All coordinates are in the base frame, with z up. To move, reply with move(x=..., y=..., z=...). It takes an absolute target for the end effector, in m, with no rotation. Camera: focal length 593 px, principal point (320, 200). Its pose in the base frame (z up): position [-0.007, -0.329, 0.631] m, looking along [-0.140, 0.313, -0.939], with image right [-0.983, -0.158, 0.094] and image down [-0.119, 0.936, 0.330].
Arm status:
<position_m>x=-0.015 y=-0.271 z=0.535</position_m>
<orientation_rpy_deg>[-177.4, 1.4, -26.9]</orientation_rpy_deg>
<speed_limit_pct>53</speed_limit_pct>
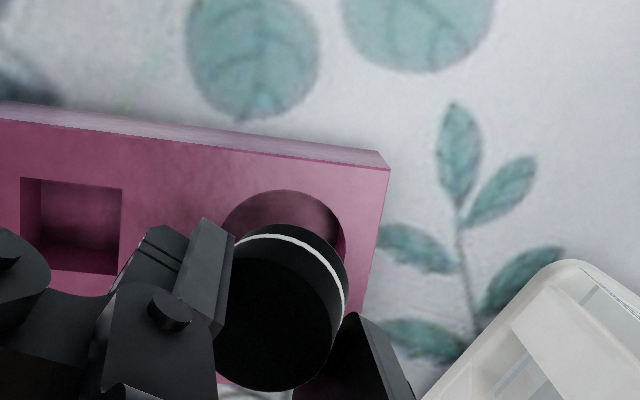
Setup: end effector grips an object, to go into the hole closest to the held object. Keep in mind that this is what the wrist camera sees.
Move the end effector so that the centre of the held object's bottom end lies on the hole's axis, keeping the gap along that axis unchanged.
move(x=-0.013, y=-0.274, z=0.535)
